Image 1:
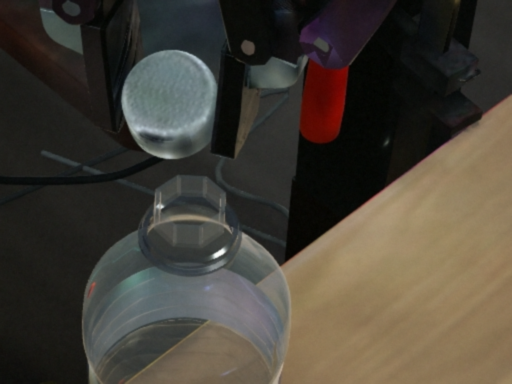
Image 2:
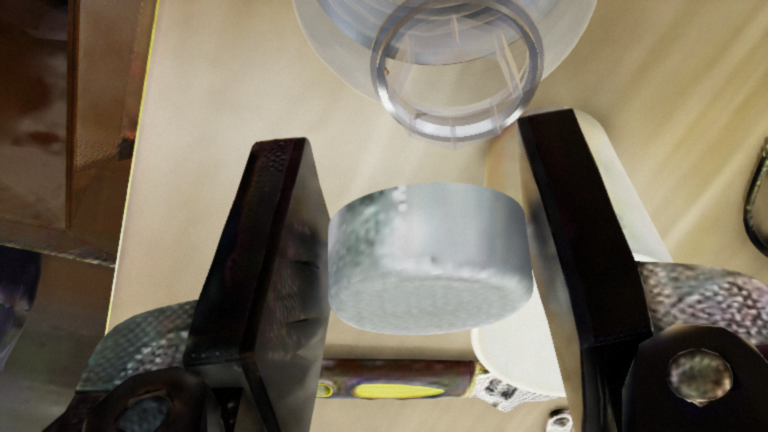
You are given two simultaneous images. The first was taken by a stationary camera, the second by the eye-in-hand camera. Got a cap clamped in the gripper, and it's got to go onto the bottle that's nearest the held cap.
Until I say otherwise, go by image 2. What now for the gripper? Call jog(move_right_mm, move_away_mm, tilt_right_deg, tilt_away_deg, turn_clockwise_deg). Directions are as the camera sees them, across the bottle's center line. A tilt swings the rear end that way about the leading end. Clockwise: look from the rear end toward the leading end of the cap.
jog(5.6, 2.0, -1, -23, 0)
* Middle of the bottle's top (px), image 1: (190, 201)
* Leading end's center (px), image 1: (174, 112)
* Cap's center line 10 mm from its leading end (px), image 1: (169, 98)
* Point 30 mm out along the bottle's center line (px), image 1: (190, 127)
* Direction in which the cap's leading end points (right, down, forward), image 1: [0.08, 0.34, 0.94]
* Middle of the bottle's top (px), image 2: (455, 98)
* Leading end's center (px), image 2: (426, 227)
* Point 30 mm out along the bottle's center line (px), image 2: (469, 227)
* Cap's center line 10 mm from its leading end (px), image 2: (432, 300)
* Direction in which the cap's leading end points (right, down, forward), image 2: [-0.06, -0.91, 0.41]
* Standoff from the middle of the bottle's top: 31 mm
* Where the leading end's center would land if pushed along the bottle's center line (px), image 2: (419, 91)
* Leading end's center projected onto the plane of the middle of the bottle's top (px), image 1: (174, 191)
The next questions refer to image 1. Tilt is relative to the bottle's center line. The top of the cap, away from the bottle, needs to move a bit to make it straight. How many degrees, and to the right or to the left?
8° to the right
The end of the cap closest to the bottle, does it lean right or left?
It leans right.
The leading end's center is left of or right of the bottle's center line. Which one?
Left
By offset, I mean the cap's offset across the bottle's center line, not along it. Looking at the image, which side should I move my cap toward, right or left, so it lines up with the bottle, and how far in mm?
Right, 4 mm
